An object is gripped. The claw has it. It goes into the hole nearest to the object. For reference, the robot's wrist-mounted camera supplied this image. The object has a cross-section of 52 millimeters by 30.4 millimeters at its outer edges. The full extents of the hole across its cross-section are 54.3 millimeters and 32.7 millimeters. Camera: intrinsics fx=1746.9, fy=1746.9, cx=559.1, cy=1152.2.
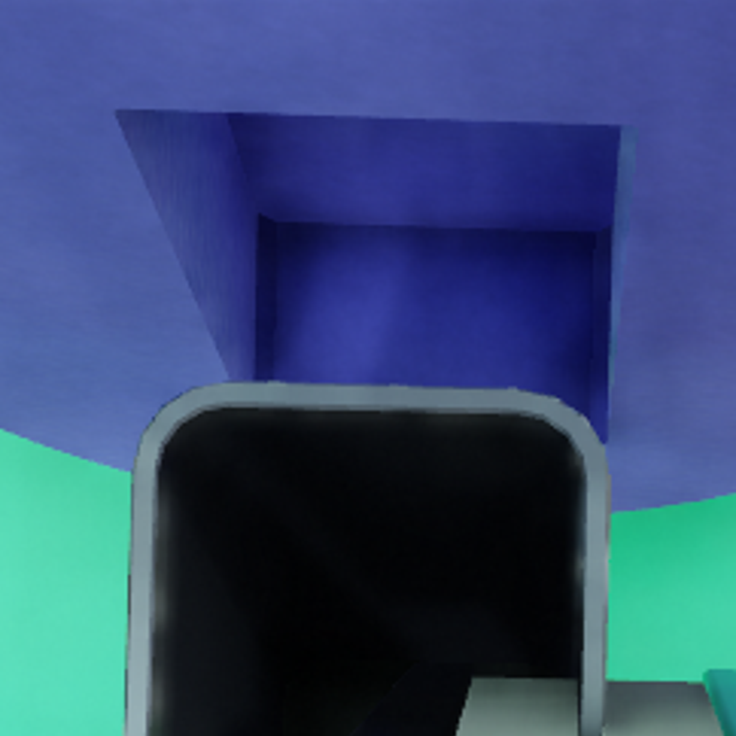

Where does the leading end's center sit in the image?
[407, 539]
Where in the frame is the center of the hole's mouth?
[409, 313]
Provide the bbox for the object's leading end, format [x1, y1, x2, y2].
[167, 376, 579, 650]
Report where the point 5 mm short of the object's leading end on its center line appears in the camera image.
[405, 602]
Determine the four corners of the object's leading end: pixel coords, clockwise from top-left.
[167, 376], [579, 386], [570, 650], [290, 643]
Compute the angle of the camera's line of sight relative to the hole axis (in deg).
66 degrees
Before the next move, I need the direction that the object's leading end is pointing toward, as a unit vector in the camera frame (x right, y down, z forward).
[0.02, -1.00, 0.03]
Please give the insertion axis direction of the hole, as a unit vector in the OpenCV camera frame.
[0.03, -1.00, -0.03]
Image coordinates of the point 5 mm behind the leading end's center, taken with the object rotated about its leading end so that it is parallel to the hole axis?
[406, 604]
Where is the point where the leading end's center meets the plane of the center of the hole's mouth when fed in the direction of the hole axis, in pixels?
[413, 316]
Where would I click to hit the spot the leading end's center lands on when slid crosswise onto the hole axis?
[403, 537]
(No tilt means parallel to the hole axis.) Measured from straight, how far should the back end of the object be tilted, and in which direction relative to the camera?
4°, away from the camera
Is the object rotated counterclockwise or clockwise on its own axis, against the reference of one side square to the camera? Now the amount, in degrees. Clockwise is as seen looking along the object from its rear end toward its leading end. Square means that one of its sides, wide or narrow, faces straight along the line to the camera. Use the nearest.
Counterclockwise, 5 degrees
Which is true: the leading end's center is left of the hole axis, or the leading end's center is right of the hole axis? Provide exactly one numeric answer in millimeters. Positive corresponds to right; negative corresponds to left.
+0.3
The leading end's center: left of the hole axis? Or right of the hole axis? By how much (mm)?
Right, 0.3 mm
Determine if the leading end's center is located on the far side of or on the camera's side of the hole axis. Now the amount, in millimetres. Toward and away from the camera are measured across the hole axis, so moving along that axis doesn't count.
Far side, 0.5 mm
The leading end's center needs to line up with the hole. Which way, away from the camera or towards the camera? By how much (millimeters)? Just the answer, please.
Towards, 0.5 mm
